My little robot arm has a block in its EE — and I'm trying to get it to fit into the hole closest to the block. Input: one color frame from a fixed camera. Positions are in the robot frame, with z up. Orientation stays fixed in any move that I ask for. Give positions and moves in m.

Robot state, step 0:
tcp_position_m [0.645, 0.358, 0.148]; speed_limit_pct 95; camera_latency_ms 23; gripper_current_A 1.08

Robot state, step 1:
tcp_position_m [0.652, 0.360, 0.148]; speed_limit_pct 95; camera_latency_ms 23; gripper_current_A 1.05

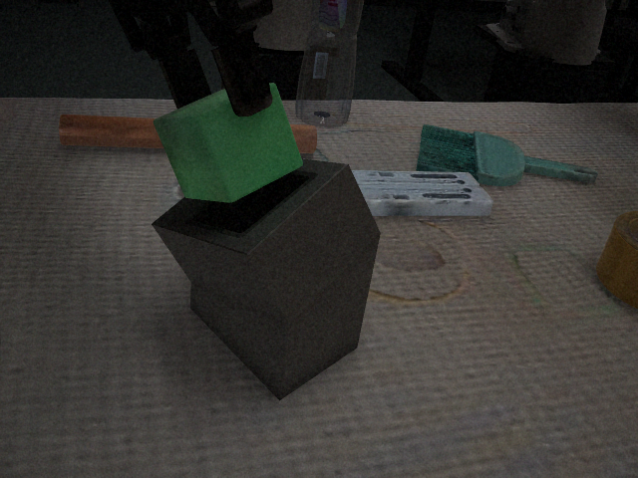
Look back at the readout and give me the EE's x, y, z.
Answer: [0.652, 0.360, 0.148]
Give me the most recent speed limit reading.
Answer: 95%
